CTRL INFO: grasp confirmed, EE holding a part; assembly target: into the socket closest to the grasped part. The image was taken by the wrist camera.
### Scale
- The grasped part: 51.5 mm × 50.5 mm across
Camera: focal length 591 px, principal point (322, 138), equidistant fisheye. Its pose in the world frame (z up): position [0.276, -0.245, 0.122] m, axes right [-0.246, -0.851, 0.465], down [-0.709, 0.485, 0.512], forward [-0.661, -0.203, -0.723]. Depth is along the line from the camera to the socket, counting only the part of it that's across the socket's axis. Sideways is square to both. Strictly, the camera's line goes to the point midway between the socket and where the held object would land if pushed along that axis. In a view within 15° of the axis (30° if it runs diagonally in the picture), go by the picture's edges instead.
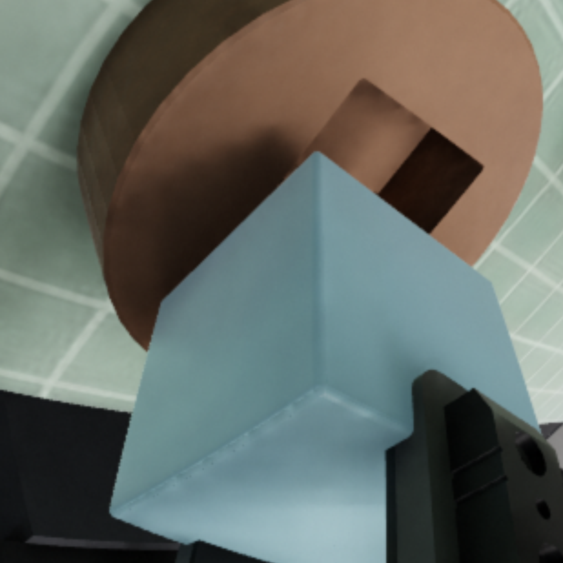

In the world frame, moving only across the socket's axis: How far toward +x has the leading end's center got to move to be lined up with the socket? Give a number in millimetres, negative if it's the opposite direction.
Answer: -4

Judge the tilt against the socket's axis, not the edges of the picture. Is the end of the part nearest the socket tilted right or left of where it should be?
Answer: right

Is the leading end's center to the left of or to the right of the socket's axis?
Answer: left

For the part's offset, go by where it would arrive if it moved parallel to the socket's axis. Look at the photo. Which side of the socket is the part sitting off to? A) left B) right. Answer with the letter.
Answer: A

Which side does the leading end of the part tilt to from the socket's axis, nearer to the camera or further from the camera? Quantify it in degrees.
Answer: 18 deg further

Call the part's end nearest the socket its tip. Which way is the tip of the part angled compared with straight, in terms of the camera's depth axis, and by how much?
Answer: Away from the camera, 18°

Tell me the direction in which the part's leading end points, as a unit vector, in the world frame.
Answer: [-0.23, -0.40, -0.89]

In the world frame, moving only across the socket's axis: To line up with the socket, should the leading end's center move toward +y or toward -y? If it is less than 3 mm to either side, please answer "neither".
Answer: -y

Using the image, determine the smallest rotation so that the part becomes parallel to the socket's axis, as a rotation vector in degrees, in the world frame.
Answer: [24, -14, 0]

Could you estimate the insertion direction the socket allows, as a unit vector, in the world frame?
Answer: [0.00, 0.00, -1.00]

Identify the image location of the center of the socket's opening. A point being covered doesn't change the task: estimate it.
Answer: (359, 220)

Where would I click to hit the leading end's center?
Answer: (325, 295)

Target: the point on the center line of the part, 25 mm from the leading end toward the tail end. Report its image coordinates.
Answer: (328, 390)

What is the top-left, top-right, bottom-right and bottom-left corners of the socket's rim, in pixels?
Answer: (362, 76), (485, 166), (356, 318), (204, 280)

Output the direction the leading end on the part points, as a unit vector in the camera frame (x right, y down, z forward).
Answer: [-0.01, -0.48, 0.88]

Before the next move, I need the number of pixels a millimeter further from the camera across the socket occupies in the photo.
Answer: 2.6

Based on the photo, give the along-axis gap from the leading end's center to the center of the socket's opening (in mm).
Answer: 16

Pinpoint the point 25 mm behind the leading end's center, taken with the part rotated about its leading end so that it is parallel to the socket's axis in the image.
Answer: (388, 384)

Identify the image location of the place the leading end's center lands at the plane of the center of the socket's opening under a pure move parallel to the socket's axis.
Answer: (292, 247)

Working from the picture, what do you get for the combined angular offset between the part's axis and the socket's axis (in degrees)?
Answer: 28
